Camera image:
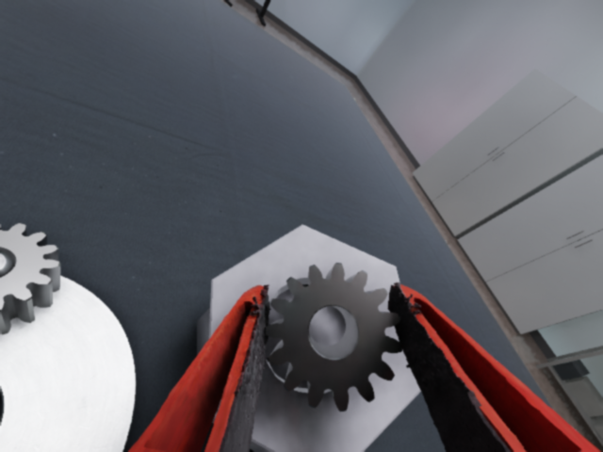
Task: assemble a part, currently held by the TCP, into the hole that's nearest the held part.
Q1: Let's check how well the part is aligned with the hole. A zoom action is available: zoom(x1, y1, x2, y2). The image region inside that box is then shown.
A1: zoom(200, 242, 410, 452)
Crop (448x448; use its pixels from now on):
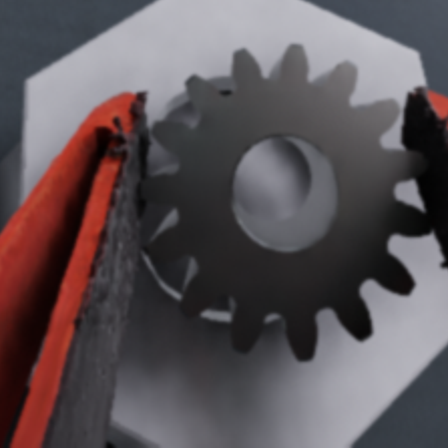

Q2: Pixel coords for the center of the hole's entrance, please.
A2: [244, 188]

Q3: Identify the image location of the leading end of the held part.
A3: [270, 177]

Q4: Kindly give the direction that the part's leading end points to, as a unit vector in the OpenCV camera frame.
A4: [0.01, 0.28, 0.96]

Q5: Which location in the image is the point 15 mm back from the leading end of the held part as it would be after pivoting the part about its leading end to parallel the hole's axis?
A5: [287, 169]

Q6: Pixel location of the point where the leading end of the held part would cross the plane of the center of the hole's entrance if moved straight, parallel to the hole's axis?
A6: [264, 179]

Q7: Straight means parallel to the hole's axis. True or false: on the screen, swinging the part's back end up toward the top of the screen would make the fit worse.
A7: False

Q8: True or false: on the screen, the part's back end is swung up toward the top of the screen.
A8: False

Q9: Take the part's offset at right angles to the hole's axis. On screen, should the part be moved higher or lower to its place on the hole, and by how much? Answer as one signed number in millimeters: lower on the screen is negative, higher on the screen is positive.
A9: -2 mm

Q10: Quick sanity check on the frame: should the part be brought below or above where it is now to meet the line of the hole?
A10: Below

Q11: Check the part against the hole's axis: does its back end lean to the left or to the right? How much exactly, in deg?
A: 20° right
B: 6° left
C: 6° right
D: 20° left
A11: B

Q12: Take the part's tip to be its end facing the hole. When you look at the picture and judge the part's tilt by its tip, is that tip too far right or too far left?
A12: The tip is too far right.

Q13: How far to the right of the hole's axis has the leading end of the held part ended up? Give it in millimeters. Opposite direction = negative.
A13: 4

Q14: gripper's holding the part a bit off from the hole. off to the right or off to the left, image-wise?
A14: to the right
